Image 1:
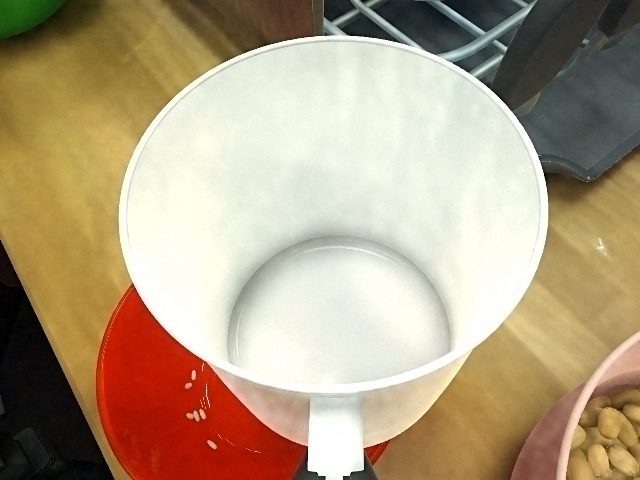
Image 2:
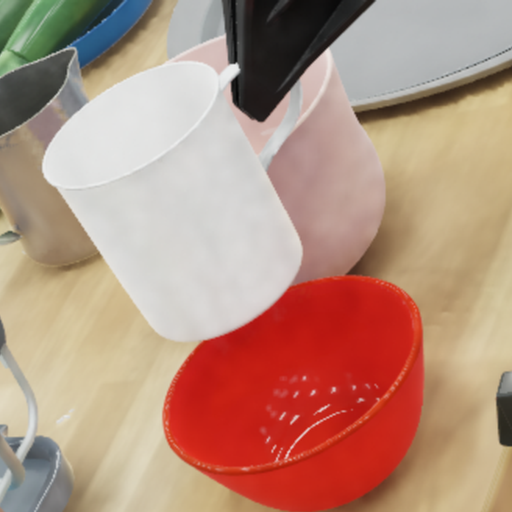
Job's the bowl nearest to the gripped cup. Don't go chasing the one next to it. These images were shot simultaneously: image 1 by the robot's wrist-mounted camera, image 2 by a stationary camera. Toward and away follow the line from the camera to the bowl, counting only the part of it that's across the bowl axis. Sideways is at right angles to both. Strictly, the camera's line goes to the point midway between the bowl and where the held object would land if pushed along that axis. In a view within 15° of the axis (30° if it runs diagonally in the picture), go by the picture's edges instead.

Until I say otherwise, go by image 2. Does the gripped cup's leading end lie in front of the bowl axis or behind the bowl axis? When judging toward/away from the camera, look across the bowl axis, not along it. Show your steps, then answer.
Image 2: lower end at (228, 287), bowl at (290, 369)
Image 1: lower end at (338, 334), bowl at (252, 353)
Let g be the gap along the axis, d the offset away from image 2's camera, and s the offset to the right in image 2
s ≈ -4.6 mm
In image 2 it looks 40.1 mm out along the axis: 0.82 g + 0.57 d = 40.1
In image 1 it looks -8.8 mm out along the axis: 0.35 g - 0.68 d - 0.64 s = -8.8
Solving: g = 27.2 mm, d = 31.3 mm
So: Behind
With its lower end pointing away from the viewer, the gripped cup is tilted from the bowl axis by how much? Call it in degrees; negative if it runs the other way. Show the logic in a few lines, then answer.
If it were straight, the gripped cup would be seen about 59° from end-on
It's seen about 60° from end-on
Its upper end leans 60 - 59 = 1° away from the viewer, so its lower end points toward the viewer
So: -1
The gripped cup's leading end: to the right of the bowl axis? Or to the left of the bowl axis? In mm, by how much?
4.6 mm left
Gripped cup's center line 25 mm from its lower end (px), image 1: (336, 302)
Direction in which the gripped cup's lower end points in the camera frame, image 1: [0.05, 0.49, 0.87]
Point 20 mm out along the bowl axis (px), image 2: (268, 332)
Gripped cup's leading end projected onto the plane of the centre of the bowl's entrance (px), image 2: (257, 337)
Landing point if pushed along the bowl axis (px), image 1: (340, 360)
